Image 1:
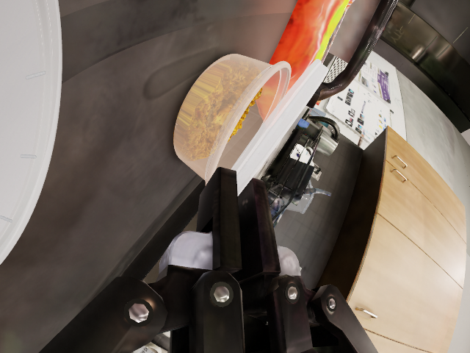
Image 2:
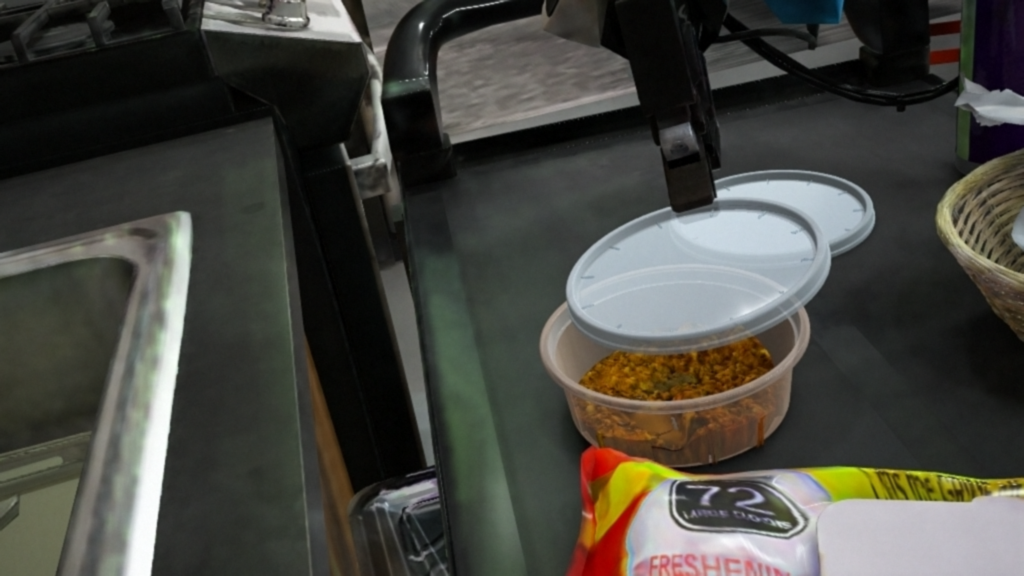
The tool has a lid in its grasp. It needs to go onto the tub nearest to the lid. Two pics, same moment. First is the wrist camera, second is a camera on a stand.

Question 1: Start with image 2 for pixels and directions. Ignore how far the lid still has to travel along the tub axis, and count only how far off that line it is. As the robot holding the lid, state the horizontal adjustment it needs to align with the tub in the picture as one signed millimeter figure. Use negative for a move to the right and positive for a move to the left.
+12.9 mm
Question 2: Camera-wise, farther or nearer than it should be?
Farther
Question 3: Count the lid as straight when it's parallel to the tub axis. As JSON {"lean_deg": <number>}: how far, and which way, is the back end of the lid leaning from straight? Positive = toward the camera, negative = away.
{"lean_deg": 2}
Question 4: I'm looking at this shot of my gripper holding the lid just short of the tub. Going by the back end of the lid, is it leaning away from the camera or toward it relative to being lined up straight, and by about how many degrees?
Toward the camera, 2°
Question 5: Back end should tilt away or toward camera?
away
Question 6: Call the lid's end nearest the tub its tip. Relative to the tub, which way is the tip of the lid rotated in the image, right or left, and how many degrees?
Right, 7 degrees
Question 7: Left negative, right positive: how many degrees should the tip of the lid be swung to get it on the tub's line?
-7°
